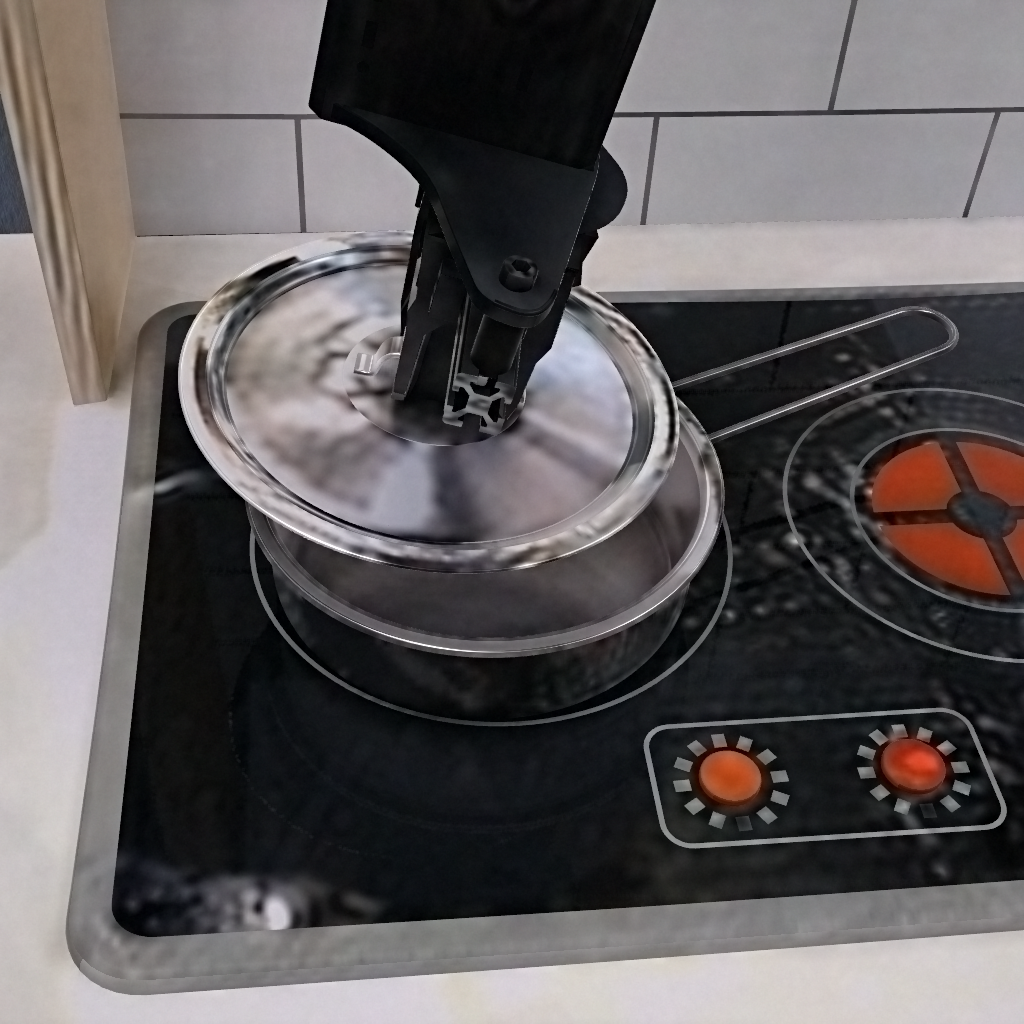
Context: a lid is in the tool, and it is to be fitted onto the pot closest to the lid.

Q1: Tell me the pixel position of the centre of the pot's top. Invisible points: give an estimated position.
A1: (485, 468)
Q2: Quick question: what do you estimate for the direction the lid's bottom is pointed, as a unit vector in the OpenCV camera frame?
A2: [-0.17, 0.68, 0.71]
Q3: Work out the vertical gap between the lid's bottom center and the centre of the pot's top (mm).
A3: 15.3 mm
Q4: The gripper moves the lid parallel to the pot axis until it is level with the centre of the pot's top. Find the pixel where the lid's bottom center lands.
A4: (432, 450)
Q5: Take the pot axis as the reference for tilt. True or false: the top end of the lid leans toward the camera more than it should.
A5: True
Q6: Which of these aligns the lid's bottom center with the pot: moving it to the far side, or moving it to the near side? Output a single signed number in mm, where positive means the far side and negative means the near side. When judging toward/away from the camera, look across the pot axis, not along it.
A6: -5.3
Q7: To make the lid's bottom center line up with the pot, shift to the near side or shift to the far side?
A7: Near side
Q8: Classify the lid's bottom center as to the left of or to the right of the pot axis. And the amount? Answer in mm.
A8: Left, 11.2 mm
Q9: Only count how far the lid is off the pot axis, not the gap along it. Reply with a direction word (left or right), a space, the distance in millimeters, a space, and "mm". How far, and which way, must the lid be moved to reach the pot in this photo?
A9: right 11.2 mm
